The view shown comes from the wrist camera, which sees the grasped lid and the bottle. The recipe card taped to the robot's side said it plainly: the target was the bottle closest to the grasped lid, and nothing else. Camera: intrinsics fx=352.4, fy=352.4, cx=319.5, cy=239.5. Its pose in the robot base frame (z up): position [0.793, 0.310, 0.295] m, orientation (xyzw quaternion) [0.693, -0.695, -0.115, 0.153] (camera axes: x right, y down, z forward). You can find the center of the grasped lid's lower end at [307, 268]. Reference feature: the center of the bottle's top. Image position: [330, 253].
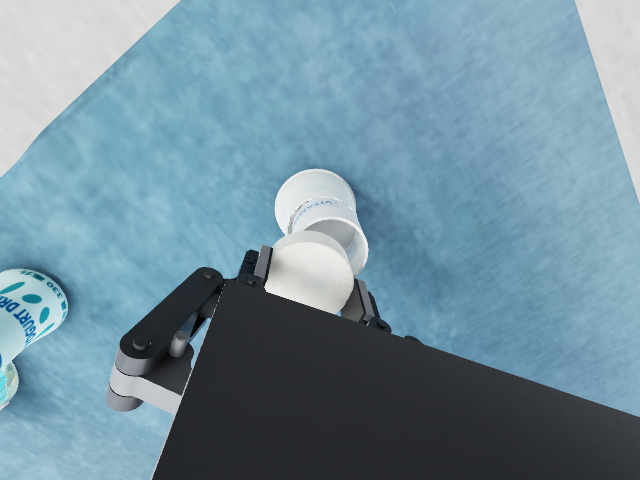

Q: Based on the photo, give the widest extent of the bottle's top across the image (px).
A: 77
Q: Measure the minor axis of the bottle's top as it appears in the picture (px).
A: 70
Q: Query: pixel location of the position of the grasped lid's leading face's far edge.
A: [311, 303]
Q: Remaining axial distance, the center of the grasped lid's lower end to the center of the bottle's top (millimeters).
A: 3 mm
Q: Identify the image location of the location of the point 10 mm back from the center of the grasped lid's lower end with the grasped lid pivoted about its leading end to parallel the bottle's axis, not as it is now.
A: [307, 276]
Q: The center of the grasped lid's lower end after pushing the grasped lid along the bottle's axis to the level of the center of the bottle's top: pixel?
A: [306, 266]
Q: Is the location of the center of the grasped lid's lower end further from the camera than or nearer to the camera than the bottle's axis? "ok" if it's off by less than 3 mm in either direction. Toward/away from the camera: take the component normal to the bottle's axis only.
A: further
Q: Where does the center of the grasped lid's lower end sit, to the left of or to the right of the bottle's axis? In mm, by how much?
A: 16 mm left
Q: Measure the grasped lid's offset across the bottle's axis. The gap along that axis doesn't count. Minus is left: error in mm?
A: -16 mm
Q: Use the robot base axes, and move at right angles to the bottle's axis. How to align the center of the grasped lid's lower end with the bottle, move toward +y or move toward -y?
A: -y
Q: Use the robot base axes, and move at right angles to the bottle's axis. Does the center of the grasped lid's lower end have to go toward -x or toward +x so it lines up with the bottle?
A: +x
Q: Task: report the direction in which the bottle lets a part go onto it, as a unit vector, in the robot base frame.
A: [0.00, 0.00, -1.00]
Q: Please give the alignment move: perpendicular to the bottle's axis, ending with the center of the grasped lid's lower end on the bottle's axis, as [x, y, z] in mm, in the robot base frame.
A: [9.3, -14.6, 0.0]
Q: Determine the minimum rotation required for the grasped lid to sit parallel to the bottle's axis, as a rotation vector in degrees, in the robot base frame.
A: [0, 3, 0]
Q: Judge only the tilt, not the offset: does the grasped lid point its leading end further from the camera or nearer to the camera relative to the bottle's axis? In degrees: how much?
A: 3° nearer
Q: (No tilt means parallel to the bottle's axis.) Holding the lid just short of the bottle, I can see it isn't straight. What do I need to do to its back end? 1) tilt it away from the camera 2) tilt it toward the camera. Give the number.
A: 2
